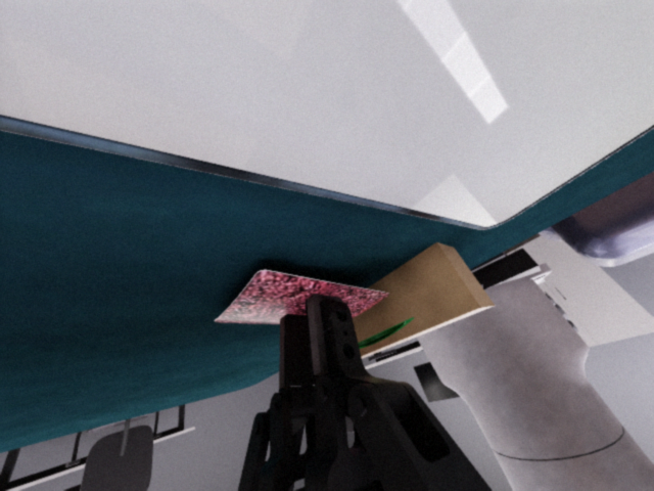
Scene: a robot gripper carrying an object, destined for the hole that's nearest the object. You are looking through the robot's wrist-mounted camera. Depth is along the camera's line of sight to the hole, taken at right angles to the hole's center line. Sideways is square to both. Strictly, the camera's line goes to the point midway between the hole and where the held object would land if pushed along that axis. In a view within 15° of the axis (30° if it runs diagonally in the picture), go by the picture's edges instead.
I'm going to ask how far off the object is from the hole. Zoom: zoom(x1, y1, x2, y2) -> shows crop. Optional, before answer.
zoom(150, 180, 460, 490)
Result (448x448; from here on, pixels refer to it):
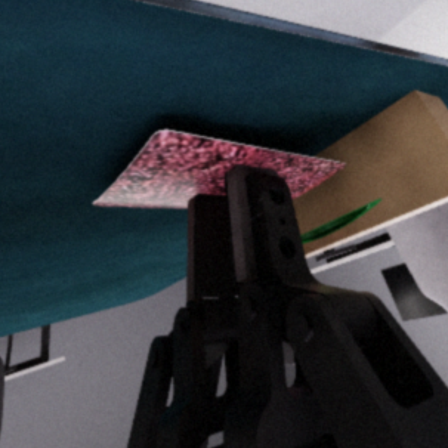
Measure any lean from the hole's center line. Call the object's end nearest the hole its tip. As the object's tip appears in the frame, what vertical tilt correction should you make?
Tip tilted up
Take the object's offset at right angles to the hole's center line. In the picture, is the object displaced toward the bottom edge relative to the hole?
No
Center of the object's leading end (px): (303, 191)
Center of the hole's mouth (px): (323, 230)
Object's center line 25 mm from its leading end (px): (264, 188)
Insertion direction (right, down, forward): [0.76, 0.13, 0.63]
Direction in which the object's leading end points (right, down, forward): [0.76, 0.24, 0.60]
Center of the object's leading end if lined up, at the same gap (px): (306, 234)
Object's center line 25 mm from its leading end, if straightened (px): (265, 194)
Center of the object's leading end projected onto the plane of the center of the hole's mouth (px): (320, 189)
